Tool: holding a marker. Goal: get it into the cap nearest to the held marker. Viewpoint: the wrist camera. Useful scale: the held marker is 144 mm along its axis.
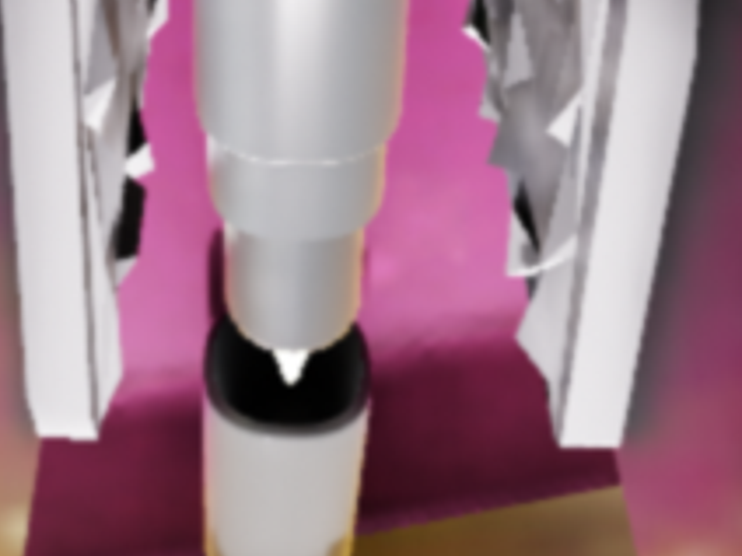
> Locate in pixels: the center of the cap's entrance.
(287, 358)
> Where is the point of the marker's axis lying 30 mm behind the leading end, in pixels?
(297, 84)
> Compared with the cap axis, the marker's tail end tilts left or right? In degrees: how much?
Left, 1°
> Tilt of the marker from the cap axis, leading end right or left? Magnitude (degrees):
Right, 1°
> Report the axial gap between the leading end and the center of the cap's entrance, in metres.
0.001 m
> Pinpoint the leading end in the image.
(290, 376)
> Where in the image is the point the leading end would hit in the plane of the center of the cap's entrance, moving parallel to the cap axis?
(290, 384)
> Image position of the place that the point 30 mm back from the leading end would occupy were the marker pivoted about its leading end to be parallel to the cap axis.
(307, 77)
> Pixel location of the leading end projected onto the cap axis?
(288, 350)
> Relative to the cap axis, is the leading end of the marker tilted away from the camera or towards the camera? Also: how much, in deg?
Away, 1°
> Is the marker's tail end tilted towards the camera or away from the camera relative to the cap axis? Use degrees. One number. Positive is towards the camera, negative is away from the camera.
+1
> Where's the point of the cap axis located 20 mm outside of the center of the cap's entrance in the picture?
(297, 170)
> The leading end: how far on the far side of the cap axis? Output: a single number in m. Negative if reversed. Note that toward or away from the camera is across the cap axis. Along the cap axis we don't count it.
-0.002
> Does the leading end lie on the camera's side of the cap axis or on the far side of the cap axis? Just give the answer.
Camera's side
